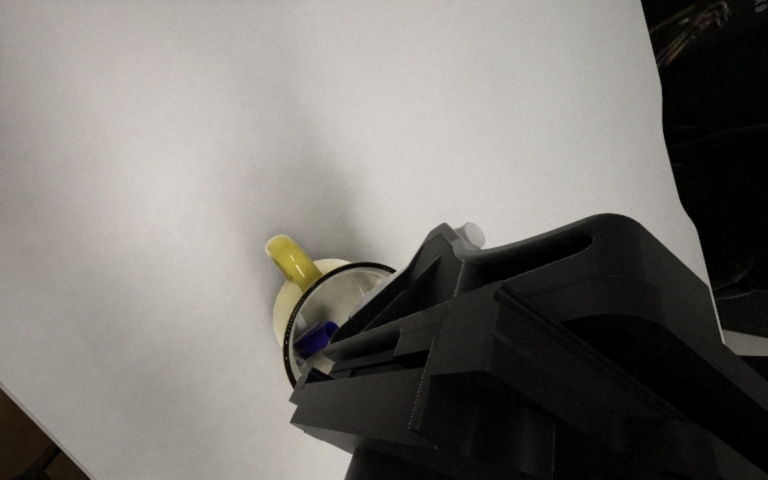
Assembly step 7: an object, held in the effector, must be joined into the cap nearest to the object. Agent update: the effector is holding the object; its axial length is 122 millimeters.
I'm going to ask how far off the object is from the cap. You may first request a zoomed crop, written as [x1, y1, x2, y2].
[290, 270, 390, 370]
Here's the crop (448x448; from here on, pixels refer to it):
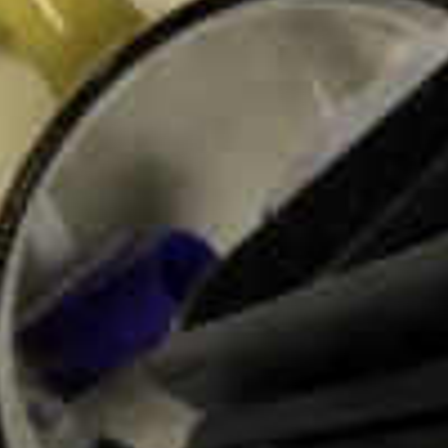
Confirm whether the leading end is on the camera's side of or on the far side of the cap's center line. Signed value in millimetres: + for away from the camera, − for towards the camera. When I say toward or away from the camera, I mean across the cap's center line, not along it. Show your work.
Leading end at (266, 221), cap at (190, 273)
Gap along the axis ≈ 22.8 mm
Pushed straight in, it lands at (179, 280)
Its miss has a component of 12.5 px towards the camera
Scale that way ≈ 4.55 px/mm
Offset = 12.5 / 4.55 = 2.7 mm
=> -2.7
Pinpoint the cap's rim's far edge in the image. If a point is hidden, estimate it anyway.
(214, 256)
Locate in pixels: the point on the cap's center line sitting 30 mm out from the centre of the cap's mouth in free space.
(304, 194)
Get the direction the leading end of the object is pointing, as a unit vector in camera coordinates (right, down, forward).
[-0.53, 0.48, 0.70]
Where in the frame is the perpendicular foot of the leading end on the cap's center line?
(276, 214)
